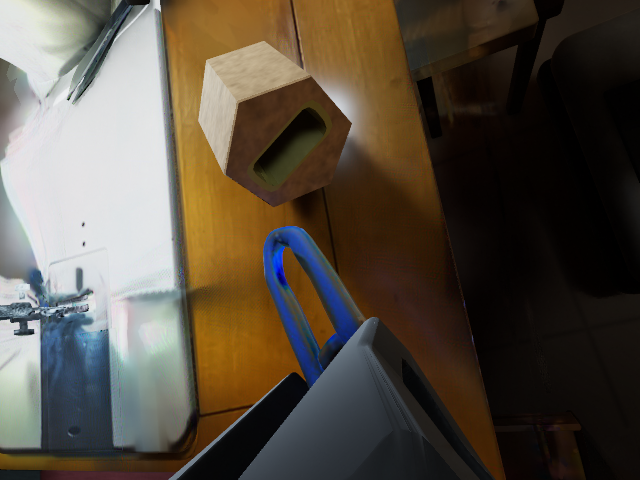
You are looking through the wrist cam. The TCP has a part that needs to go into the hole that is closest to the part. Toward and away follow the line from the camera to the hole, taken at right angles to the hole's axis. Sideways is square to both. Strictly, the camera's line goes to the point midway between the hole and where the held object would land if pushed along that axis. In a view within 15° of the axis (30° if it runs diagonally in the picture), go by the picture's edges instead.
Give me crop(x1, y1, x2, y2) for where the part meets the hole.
crop(130, 20, 520, 410)
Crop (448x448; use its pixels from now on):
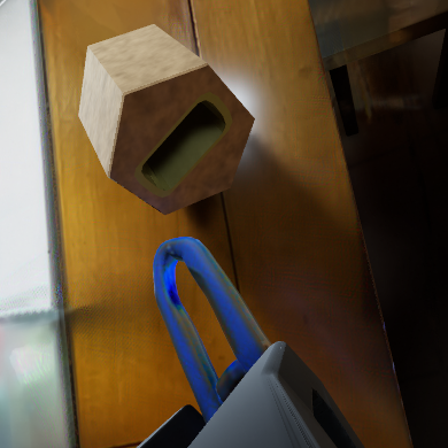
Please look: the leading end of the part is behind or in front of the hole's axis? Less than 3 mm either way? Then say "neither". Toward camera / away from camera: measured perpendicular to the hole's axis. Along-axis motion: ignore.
Behind
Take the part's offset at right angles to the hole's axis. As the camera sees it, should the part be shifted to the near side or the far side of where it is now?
the near side
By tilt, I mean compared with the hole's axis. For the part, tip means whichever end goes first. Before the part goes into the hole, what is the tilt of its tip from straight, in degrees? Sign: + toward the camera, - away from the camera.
+12°
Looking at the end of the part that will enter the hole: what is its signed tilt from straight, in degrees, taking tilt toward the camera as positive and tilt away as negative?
12°
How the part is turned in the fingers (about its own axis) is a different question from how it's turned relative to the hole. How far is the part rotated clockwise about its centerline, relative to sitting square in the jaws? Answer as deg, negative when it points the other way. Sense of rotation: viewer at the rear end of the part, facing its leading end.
0
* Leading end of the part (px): (167, 245)
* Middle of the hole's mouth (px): (184, 147)
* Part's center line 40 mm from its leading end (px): (227, 363)
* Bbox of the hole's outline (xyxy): [142, 100, 224, 190]
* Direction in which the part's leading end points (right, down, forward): [-0.43, -0.74, 0.52]
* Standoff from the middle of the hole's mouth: 10.1 mm
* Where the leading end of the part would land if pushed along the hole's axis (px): (157, 226)
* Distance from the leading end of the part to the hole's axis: 26.7 mm
